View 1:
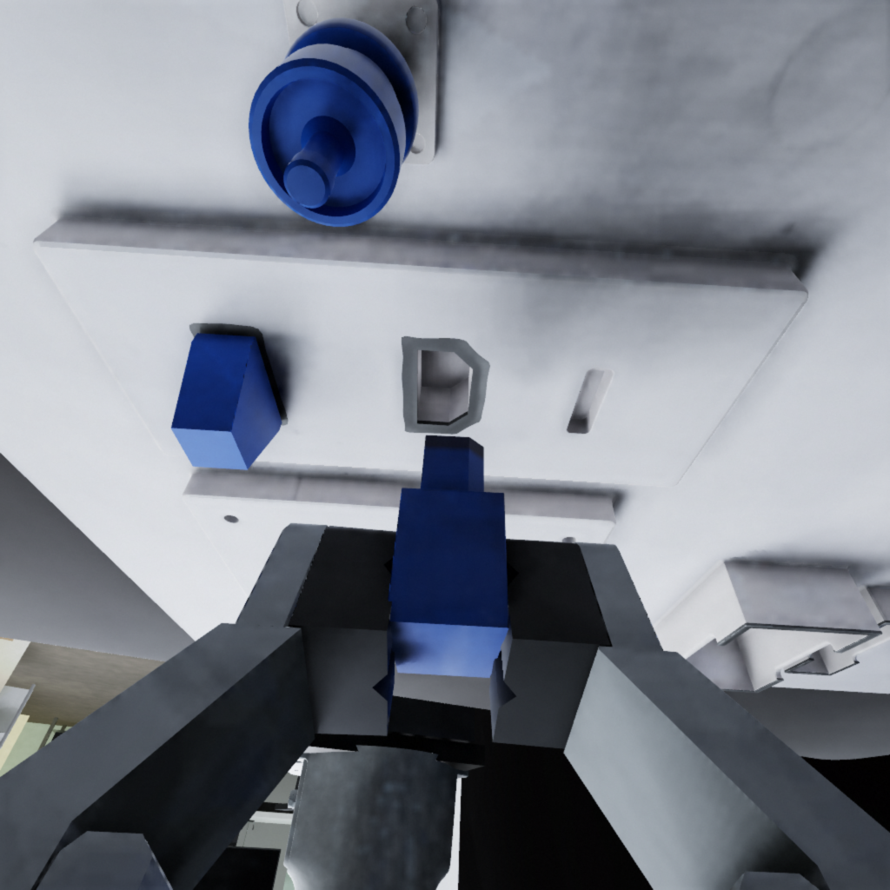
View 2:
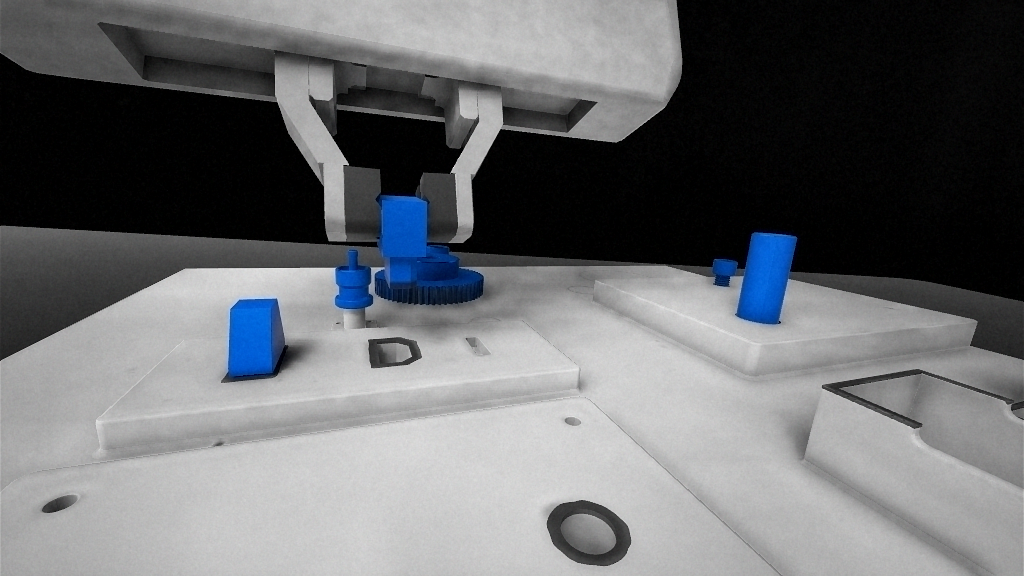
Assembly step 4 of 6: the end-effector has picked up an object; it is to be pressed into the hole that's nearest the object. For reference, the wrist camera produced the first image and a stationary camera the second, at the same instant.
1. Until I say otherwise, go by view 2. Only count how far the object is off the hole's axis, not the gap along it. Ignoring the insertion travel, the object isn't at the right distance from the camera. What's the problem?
It's too far from the camera.
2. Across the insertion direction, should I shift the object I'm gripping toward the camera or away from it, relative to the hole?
I should shift it toward the camera.
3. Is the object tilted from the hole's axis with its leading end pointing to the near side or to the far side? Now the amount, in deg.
far side, 2 degrees
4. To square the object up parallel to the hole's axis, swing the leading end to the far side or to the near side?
near side
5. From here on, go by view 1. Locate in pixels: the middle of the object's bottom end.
(453, 471)
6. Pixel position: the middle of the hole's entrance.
(443, 391)
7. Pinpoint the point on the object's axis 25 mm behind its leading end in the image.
(445, 645)
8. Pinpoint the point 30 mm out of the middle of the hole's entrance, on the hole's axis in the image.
(434, 533)
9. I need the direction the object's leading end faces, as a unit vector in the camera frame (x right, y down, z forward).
[0.05, -0.78, 0.62]
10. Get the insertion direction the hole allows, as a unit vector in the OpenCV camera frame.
[0.04, -0.76, 0.65]
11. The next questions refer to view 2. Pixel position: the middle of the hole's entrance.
(394, 350)
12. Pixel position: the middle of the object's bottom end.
(400, 281)
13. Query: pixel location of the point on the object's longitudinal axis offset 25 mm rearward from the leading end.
(400, 201)
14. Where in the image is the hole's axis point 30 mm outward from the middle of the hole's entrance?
(394, 257)
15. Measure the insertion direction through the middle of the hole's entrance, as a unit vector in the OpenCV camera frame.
[-0.06, 0.97, 0.23]
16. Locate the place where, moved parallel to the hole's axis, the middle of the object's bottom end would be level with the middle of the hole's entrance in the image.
(400, 345)
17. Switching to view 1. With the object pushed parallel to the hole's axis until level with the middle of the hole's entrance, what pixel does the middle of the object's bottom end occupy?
(457, 375)
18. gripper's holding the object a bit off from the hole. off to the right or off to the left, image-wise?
to the right
